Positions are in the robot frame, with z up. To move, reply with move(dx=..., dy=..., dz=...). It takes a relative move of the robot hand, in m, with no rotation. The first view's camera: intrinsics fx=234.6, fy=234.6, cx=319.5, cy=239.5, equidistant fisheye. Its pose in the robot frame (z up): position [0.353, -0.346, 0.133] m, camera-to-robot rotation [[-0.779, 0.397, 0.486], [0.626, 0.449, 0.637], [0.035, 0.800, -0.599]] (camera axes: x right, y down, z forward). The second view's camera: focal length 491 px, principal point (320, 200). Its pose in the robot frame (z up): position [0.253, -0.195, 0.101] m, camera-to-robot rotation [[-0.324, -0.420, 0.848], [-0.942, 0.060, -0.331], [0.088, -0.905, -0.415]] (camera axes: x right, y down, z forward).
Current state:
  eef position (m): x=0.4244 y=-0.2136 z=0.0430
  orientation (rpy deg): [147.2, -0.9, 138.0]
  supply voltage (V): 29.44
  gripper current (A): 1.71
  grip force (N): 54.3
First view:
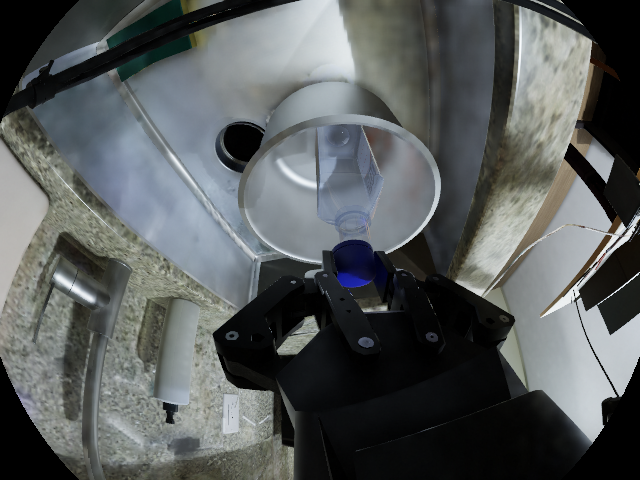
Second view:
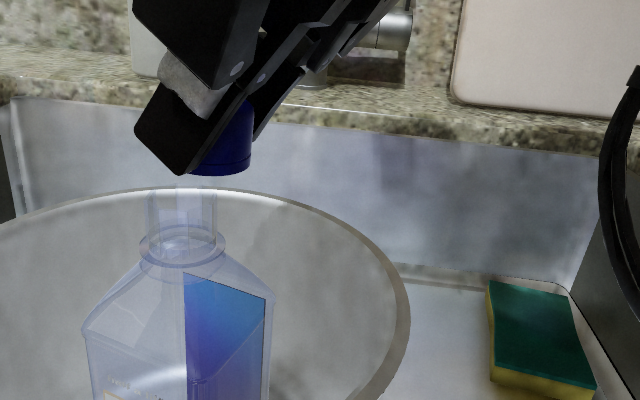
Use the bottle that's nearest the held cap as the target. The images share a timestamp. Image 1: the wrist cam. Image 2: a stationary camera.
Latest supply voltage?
29.44 V
